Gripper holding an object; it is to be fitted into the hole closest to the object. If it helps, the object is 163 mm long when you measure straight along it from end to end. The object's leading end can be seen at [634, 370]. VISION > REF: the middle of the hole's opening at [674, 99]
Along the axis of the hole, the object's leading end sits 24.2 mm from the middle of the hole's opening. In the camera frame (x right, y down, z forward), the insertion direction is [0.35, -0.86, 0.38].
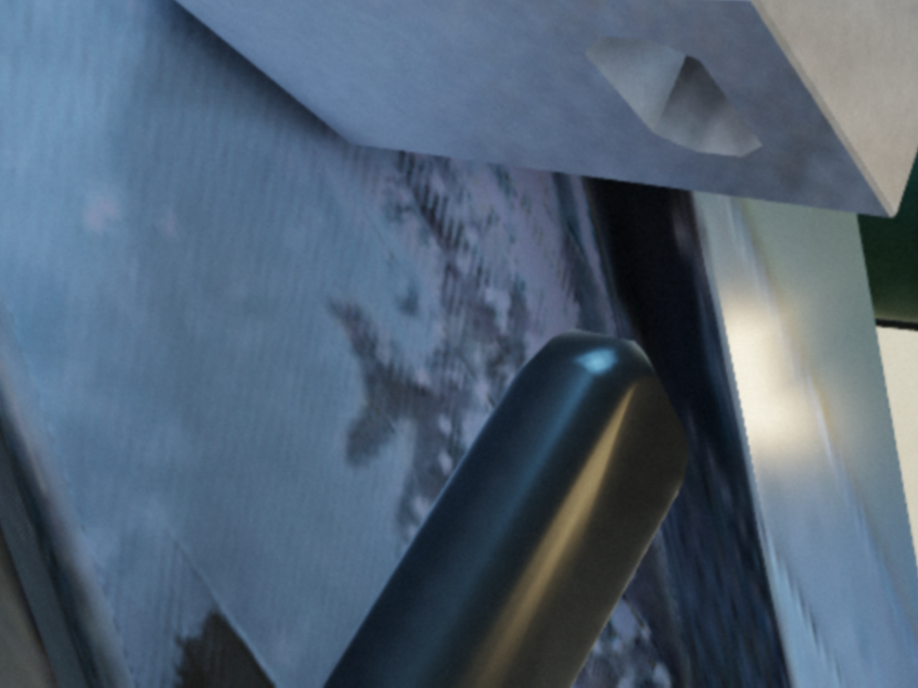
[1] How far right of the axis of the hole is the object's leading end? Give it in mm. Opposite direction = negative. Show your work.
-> Leading end at [634, 370], hole at [674, 99]
Gap along the axis ≈ 24.2 mm
Pushed straight in, it lands at [731, 123]
Its miss has a component of 61.6 px right
Scale that way ≈ 11.1 px/mm
Offset = 61.6 / 11.1 = 5.5 mm
Final answer: 5.5
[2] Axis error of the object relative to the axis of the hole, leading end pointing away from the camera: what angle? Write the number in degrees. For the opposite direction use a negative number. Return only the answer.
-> 14
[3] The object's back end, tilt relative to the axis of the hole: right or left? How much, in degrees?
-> 9° left
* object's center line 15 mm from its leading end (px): [542, 525]
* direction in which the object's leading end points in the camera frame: [0.44, -0.69, 0.58]
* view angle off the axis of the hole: 66°
